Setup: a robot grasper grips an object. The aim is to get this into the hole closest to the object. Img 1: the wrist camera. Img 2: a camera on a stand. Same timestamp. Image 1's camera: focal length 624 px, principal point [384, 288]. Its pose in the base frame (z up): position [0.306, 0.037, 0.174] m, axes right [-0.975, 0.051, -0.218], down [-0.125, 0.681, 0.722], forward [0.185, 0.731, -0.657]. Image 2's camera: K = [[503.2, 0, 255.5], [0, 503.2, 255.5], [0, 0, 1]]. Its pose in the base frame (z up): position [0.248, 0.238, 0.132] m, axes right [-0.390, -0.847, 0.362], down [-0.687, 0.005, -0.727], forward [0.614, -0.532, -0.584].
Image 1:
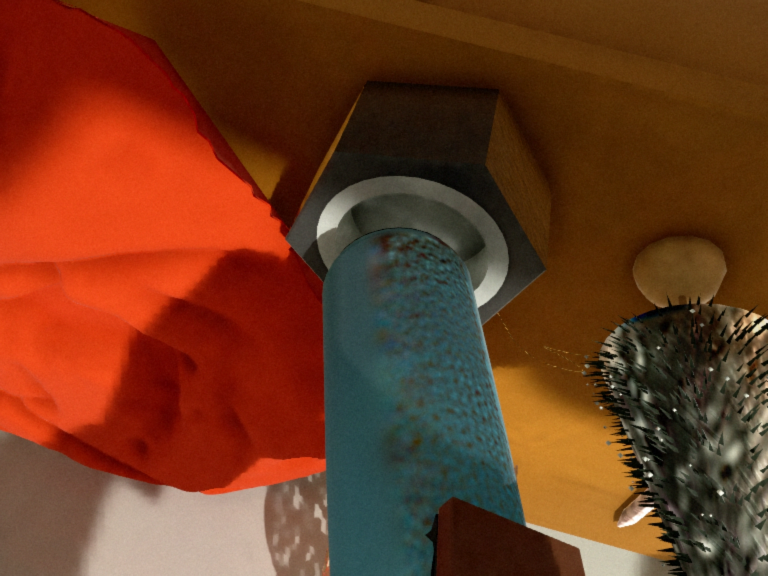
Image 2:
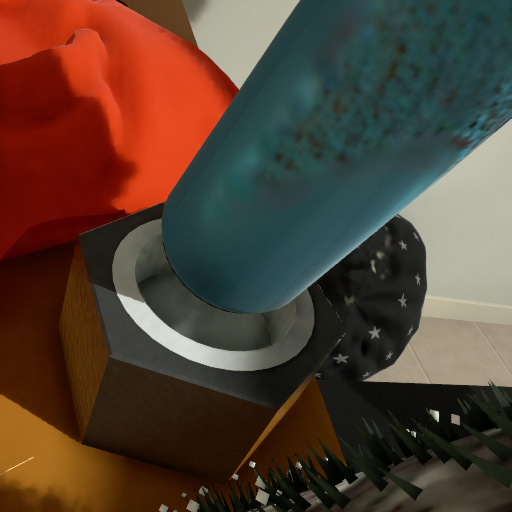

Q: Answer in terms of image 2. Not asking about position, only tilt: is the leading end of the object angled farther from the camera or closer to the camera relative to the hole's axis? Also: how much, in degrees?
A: 12° farther

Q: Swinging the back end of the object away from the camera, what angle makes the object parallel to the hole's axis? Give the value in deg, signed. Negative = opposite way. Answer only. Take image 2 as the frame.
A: +12

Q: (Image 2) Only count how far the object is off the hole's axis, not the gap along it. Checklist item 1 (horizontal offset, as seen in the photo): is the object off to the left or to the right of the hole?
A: Left

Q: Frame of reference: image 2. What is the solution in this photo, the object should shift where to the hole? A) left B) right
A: B

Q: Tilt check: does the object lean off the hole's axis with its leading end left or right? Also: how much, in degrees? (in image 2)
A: 12° left

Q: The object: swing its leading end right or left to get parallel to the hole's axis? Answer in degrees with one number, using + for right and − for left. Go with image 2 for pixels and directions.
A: +12

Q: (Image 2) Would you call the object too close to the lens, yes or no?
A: No

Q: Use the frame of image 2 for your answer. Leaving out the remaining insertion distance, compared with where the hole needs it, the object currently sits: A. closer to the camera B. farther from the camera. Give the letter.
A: B
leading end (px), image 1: [394, 276]
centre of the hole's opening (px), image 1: [410, 255]
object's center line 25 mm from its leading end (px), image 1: [402, 340]
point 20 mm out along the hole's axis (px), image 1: [396, 303]
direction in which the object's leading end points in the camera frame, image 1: [-0.07, -0.70, 0.71]
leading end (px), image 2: [227, 251]
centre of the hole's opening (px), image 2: [219, 283]
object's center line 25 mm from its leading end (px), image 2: [274, 199]
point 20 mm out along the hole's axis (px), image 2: [243, 230]
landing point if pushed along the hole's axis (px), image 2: [215, 276]
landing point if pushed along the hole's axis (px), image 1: [401, 254]

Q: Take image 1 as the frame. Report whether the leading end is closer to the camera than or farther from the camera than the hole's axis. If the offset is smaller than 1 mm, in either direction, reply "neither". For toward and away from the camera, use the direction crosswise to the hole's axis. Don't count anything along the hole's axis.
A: neither

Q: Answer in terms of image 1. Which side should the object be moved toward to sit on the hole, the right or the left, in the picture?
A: right

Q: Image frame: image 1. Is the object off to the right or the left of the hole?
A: It's off to the left.

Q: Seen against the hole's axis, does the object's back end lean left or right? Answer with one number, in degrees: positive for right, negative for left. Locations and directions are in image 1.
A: +16
